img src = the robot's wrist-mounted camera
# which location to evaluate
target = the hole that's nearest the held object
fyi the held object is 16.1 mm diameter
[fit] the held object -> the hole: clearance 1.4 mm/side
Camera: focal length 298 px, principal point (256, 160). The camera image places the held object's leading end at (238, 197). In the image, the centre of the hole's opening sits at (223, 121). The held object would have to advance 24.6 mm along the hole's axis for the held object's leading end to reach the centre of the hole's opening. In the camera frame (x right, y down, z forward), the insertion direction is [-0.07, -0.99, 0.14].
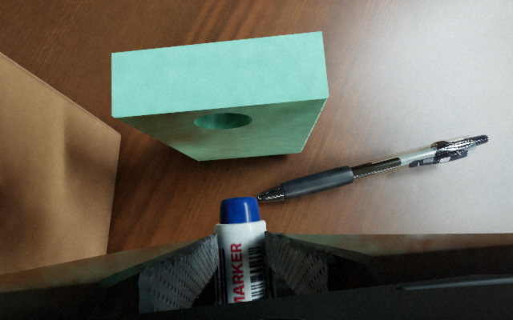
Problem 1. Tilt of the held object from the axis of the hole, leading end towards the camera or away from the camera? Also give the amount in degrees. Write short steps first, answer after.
If it were straight, the held object would be seen about 89° from end-on
It's seen about 88° from end-on
Its rear end leans 89 - 88 = 1° towards the camera, so its leading end points away from the camera
=> Away, 1 degree

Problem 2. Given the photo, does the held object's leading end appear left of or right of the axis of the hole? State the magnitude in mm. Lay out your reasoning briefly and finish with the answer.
Leading end at (238, 197), hole at (223, 121)
Gap along the axis ≈ 24.6 mm
Pushed straight in, it lands at (233, 123)
Its miss has a component of 9.8 px right
Scale that way ≈ 3.06 px/mm
Offset = 9.8 / 3.06 = 3.2 mm
=> Right, 3.2 mm

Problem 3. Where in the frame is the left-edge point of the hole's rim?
(194, 123)

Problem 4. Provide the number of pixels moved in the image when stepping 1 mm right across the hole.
3.1

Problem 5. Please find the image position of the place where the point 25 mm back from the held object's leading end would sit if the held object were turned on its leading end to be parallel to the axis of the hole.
(243, 278)
